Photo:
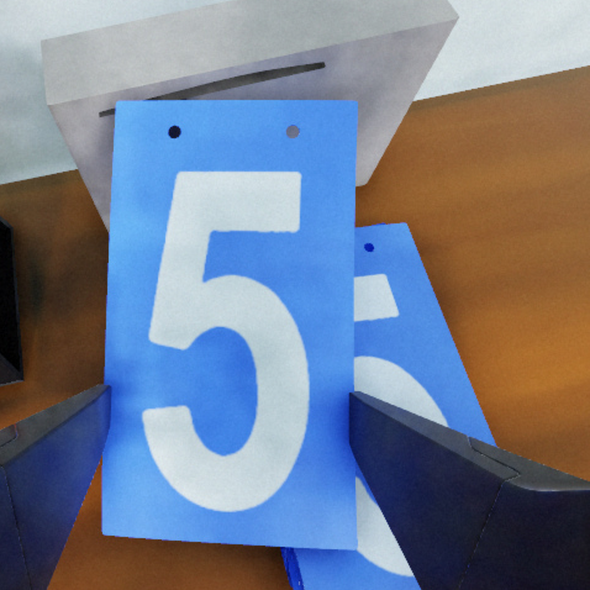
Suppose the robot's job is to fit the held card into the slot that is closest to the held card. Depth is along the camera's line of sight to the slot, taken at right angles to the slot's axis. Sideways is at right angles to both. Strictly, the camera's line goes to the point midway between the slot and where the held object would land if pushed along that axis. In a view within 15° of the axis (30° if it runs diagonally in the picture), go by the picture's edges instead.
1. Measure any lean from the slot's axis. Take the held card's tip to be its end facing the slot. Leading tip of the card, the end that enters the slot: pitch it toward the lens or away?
Away

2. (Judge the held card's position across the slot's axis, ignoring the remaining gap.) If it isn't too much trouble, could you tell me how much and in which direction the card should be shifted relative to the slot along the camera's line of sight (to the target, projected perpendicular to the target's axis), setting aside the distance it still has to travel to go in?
3 mm away from the camera

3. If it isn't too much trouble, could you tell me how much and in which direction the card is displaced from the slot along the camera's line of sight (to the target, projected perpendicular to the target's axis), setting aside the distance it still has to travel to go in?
3 mm toward the camera

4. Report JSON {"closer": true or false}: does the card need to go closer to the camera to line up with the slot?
{"closer": false}

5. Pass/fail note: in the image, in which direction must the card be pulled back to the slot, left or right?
Left

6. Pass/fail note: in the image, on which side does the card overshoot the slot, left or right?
Right

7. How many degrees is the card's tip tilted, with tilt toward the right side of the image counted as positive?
18°

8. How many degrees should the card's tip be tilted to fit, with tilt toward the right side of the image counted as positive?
-18°
